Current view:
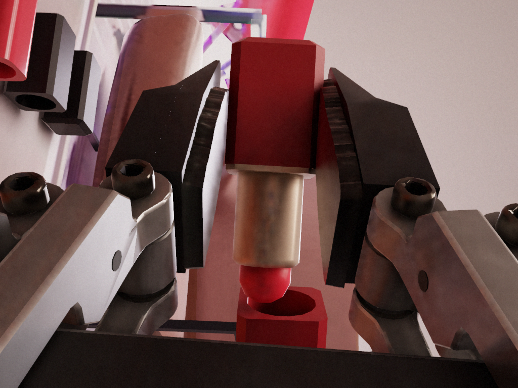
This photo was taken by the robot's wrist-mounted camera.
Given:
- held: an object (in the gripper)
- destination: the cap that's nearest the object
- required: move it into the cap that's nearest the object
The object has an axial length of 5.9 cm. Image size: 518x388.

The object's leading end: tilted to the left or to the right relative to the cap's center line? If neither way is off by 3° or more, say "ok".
ok

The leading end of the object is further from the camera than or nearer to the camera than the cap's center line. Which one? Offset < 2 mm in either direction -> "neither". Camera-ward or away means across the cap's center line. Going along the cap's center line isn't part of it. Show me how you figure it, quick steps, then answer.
Leading end at (263, 301), cap at (281, 301)
Gap along the axis ≈ 2.0 mm
Pushed straight in, it lands at (263, 309)
Its miss has a component of 8.5 px nearer to the camera
Scale that way ≈ 1.7 px/mm
Offset = 8.5 / 1.7 = 5.0 mm
=> nearer

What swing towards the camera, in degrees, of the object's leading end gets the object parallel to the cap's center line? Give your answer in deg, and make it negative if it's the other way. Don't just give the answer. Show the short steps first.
If it were straight, the object would be seen about 67° from end-on
It's seen about 81° from end-on
Its tail end leans 81 - 67 = 14° further from the camera, so its leading end points nearer to the camera
=> -14

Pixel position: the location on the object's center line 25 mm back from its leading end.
(269, 193)

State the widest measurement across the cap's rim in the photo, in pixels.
69

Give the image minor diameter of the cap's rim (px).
27

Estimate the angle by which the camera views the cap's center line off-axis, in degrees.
67
